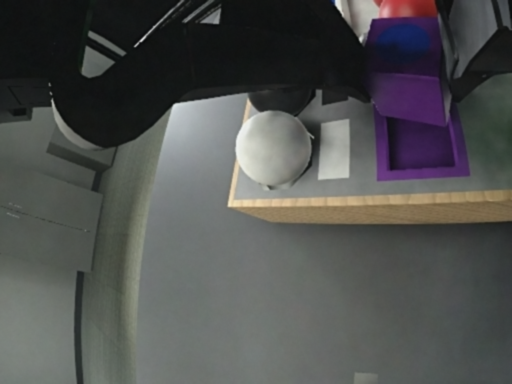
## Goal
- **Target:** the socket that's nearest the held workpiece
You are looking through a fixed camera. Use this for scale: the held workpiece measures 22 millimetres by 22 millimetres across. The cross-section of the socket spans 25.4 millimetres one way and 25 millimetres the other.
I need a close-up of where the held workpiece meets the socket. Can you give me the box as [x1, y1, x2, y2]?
[302, 0, 512, 210]
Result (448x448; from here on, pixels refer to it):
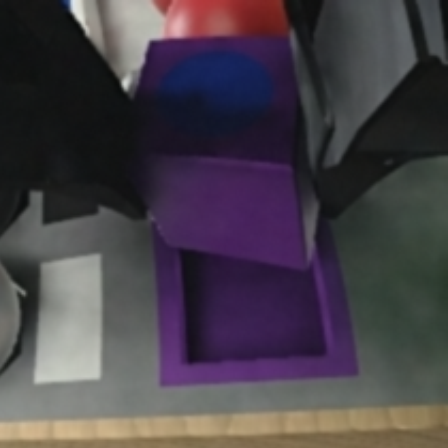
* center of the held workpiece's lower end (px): (248, 196)
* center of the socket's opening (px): (249, 286)
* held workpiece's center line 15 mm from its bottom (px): (227, 128)
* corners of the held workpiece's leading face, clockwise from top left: (195, 136), (324, 148), (308, 273), (166, 247)
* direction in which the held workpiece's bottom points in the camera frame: [0.67, 0.26, 0.70]
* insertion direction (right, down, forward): [0.60, 0.28, 0.75]
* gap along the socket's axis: 11.7 mm
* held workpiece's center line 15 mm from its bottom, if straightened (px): (236, 125)
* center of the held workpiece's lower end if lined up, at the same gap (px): (244, 246)
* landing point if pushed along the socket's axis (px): (254, 239)

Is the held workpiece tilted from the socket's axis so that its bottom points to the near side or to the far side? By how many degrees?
1 degree to the far side

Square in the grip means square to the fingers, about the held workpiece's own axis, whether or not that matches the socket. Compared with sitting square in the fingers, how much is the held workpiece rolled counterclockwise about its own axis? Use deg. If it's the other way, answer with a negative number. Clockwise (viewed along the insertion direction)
-10

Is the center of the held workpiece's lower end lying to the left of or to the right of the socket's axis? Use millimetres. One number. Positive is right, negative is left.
1.8

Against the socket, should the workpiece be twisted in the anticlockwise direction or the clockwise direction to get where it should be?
anticlockwise

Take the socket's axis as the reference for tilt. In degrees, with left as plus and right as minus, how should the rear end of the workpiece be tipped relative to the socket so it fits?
-5°

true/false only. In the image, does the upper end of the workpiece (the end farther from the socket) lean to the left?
true

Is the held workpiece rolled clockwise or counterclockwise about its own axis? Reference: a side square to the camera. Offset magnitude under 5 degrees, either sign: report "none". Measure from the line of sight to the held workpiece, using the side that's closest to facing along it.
clockwise

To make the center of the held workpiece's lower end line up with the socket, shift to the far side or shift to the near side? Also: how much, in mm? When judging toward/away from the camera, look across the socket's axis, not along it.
8.7 mm to the near side

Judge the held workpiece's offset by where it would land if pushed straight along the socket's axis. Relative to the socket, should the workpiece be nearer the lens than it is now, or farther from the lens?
Nearer
